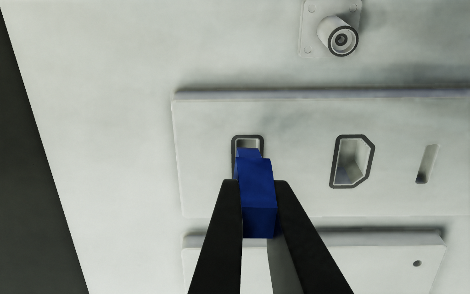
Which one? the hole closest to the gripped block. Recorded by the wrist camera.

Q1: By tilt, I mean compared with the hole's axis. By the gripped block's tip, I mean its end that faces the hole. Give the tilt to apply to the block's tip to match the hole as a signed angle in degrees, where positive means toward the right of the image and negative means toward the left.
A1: +6°
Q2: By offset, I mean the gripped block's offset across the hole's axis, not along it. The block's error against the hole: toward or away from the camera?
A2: Toward
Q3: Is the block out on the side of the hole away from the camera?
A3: No
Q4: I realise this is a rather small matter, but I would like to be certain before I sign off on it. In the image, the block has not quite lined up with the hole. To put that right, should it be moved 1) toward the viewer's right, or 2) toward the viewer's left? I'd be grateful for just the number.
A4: 1
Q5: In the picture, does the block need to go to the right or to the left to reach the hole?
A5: It needs to go to the right.
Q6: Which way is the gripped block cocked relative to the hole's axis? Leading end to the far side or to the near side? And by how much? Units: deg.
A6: Far side, 5°
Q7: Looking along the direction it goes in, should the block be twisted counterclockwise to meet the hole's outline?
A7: Yes.
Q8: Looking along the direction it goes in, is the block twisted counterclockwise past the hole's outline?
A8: No.
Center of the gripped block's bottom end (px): [244, 173]
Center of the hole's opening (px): [247, 163]
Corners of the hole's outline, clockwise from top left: [236, 139], [258, 139], [257, 185], [236, 186]
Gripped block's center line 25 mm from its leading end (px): [257, 221]
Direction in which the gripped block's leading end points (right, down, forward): [-0.11, -0.42, 0.90]
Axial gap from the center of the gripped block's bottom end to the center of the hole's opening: 13 mm
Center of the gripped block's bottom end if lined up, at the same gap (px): [248, 186]
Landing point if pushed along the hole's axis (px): [243, 152]
